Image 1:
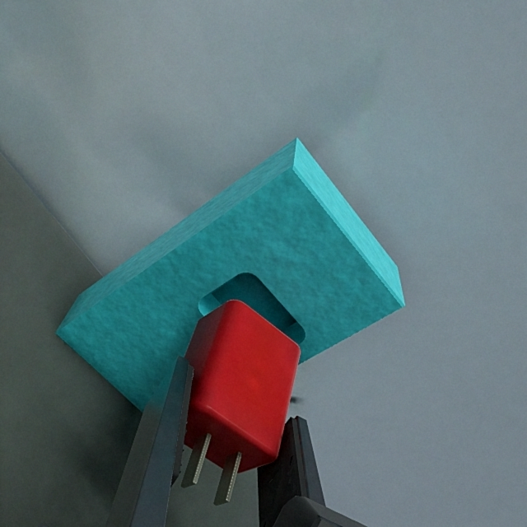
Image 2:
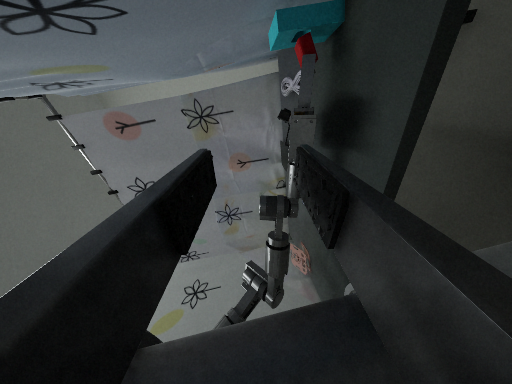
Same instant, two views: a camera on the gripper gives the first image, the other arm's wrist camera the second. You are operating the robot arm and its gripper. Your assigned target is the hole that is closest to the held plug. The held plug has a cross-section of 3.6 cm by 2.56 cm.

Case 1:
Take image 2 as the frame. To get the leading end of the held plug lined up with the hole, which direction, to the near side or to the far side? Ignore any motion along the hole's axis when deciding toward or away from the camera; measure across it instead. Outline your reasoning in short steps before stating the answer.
Image 2: leading end at (301, 40), hole at (300, 36)
Image 1: leading end at (249, 334), hole at (252, 320)
Let g be the gap along the axis, d the offset away from image 2's camera, and s the offset to the right in image 2
s ≈ 1.7 mm
In image 2 it looks 5.8 mm out along the axis: 0.94 g + 0.34 d = 5.8
In image 1 it looks 0.0 mm across the axis (right is positive): -0.94 d - 0.34 s = 0.0
Solving: g = 6.4 mm, d = -0.6 mm
=> Far side
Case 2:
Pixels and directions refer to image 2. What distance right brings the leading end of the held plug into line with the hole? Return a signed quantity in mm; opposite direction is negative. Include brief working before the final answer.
Leading end at (301, 40), hole at (300, 36)
Gap along the axis ≈ 6.4 mm
Pushed straight in, it lands at (301, 36)
Its miss has a component of 1.0 px right
Scale that way ≈ 0.58 px/mm
Offset = 1.0 / 0.58 = 1.7 mm
=> -1.7
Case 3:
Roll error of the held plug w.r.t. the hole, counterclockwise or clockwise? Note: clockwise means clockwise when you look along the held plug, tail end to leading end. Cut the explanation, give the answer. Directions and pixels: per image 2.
Counterclockwise
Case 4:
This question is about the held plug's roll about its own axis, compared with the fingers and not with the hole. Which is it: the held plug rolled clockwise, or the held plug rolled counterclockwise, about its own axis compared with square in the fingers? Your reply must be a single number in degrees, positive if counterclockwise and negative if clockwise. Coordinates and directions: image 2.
-12
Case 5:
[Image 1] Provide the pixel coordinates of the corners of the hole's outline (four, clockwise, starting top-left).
(192, 304), (248, 267), (311, 337), (255, 369)
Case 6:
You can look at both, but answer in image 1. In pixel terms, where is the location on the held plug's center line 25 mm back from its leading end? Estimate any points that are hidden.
(233, 389)
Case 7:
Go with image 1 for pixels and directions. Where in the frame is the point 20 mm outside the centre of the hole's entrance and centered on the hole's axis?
(246, 353)
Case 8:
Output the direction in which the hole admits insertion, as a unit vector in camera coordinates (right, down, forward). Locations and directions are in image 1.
[0.09, -0.50, 0.86]
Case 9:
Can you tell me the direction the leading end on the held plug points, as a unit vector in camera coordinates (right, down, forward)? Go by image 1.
[0.21, -0.68, 0.70]
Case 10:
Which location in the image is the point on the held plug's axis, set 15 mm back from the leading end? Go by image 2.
(304, 48)
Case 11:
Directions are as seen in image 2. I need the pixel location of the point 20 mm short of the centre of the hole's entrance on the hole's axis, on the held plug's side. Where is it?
(301, 49)
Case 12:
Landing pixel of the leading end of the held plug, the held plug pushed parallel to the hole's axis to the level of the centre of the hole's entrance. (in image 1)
(251, 324)
